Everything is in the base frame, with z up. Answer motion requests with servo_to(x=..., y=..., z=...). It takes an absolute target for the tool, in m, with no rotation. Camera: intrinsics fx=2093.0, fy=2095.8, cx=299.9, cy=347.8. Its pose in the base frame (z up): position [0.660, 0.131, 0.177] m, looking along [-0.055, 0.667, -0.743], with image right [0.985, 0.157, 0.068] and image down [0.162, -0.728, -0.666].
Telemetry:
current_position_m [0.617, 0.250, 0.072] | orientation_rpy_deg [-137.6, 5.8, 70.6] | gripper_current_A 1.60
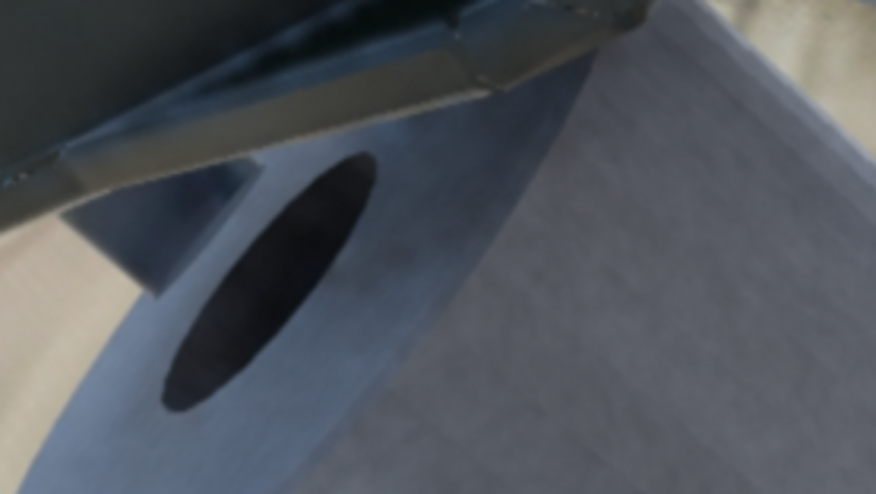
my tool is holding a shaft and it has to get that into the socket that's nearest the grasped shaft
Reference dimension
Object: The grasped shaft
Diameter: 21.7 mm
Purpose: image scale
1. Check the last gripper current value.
1.60 A
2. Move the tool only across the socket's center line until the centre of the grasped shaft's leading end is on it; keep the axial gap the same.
servo_to(x=0.618, y=0.246, z=0.075)
